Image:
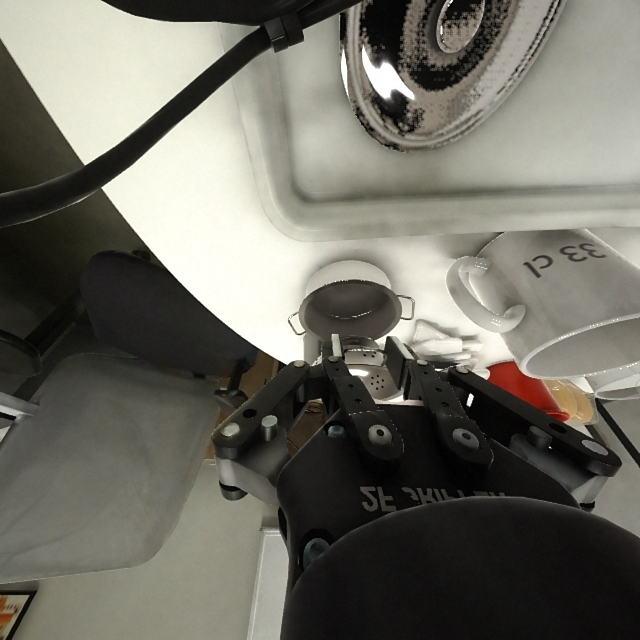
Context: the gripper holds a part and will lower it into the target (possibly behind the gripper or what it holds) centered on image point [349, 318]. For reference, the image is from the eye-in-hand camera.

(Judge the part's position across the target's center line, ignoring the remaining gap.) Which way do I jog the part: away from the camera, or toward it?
toward
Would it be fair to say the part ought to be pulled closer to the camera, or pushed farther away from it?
pulled
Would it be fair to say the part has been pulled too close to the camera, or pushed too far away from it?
pushed
